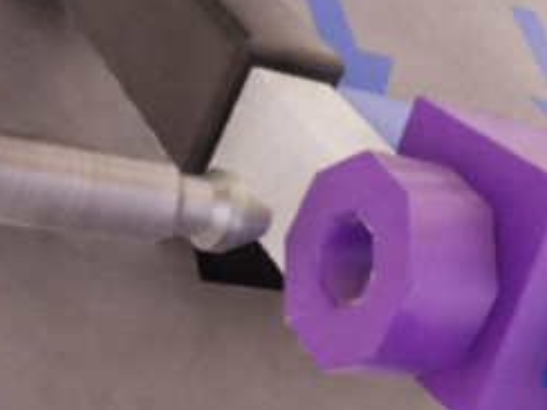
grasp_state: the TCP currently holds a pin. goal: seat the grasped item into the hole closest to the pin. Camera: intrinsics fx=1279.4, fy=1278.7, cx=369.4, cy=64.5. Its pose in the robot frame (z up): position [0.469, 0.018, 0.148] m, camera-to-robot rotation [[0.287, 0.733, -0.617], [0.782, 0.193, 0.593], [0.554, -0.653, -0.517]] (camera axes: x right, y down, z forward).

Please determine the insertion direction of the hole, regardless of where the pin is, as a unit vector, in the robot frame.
[0.00, 1.00, 0.02]

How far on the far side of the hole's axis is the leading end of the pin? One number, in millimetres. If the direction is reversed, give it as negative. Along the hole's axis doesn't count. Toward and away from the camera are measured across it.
-1.9

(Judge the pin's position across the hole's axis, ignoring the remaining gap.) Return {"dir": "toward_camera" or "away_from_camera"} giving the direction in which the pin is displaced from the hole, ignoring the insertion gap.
{"dir": "toward_camera"}

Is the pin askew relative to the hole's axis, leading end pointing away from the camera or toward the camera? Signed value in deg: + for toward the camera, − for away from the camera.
0

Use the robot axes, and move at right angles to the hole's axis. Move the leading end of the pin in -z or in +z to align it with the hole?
-z

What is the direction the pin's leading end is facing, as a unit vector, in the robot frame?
[0.02, 1.00, 0.01]

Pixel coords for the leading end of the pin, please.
(263, 217)

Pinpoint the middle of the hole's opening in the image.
(343, 258)

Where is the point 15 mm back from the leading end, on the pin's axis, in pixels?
(126, 195)

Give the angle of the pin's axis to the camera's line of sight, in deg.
58

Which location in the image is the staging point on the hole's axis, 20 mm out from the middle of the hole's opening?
(176, 239)

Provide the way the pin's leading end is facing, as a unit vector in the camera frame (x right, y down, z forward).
[0.79, 0.20, 0.58]

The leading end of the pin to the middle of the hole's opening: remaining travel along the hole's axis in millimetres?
11.8 mm

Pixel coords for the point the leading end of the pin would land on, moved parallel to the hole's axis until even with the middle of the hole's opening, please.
(358, 230)

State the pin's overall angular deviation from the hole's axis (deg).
1
